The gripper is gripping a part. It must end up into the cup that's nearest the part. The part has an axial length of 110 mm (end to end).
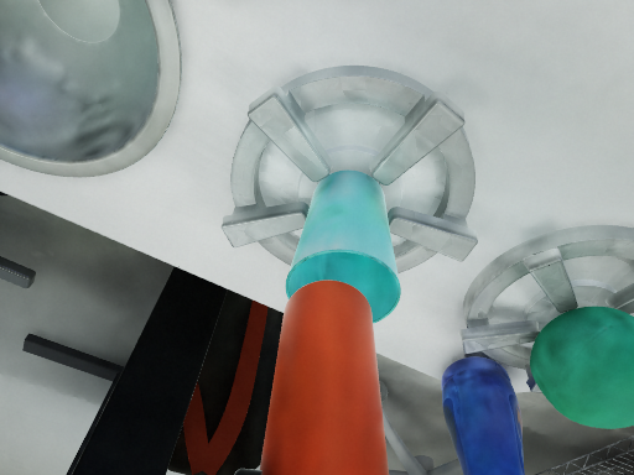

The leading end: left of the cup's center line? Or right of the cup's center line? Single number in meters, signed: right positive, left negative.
-0.005
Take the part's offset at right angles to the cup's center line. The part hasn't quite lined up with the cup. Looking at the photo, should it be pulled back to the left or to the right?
It should be pulled back to the right.
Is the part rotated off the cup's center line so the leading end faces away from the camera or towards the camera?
away
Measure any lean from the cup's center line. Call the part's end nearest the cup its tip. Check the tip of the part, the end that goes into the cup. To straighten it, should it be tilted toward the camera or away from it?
Toward the camera
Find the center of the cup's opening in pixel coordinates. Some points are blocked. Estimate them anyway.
(342, 292)
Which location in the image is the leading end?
(327, 315)
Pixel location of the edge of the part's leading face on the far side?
(326, 348)
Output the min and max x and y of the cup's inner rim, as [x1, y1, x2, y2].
[288, 252, 397, 326]
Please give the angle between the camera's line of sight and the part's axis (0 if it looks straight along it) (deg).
38
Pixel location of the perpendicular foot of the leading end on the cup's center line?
(340, 315)
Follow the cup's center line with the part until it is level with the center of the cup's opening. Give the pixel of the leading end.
(329, 292)
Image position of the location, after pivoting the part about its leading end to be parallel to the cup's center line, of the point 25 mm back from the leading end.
(322, 370)
